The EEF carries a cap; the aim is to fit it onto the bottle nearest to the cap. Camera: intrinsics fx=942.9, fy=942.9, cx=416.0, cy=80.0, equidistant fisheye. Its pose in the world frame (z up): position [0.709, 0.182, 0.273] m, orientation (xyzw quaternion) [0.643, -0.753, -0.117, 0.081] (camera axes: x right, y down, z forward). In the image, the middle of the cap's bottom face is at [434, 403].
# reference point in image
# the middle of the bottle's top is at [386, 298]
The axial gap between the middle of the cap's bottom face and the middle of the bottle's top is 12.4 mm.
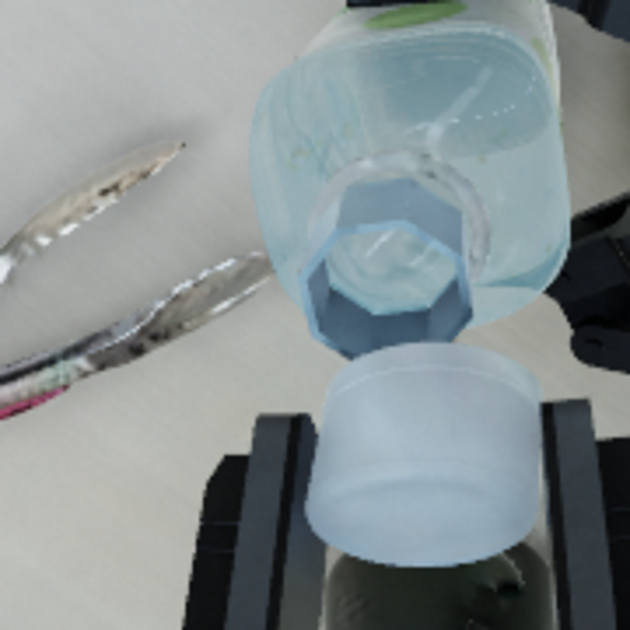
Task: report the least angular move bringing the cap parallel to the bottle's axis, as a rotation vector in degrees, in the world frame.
[3, 22, 0]

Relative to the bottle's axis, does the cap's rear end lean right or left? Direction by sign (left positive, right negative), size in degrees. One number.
-2

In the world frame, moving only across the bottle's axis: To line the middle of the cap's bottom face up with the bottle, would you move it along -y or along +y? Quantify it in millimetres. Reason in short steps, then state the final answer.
Move right ≈ -8.2 mm, along [-0.22, -0.98, 0.00]
Move to the far side ≈ -10.5 mm, along [-0.98, 0.22, 0.00]
y: -8.2 × -0.98 + -10.5 × 0.22 = 5.7 mm
=> +y, 5.7 mm

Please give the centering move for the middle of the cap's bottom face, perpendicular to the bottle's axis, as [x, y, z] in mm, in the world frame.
[12.0, 5.8, 0.0]

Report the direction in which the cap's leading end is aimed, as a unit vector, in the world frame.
[0.37, -0.05, -0.93]

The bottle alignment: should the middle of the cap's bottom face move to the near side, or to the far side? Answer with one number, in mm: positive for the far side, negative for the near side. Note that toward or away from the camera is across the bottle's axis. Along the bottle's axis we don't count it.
-10.5

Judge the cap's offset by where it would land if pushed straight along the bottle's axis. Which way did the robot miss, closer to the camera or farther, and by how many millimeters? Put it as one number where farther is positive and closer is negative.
+10.5 mm

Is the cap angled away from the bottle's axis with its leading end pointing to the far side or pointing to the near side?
Near side

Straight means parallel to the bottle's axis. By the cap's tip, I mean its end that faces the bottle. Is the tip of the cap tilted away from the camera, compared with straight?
No
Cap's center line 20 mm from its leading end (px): [433, 525]
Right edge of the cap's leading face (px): [542, 406]
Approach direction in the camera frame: [0.03, -0.28, 0.96]
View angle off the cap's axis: 58 deg
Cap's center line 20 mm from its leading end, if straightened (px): [432, 492]
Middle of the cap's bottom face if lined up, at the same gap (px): [381, 341]
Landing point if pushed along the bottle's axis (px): [435, 358]
